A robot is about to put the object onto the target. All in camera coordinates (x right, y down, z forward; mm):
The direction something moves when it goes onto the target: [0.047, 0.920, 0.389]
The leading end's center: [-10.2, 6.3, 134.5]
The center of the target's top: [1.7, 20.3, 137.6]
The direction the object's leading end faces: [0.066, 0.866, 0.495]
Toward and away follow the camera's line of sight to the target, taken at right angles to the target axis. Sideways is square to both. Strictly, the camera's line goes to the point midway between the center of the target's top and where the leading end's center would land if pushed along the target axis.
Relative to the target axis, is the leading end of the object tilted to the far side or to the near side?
far side
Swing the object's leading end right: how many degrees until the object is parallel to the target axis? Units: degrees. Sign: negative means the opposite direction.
-1
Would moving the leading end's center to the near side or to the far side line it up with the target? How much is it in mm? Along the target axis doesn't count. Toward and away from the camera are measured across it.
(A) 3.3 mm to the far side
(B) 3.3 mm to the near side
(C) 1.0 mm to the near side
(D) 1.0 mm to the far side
B
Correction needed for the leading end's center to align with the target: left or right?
right
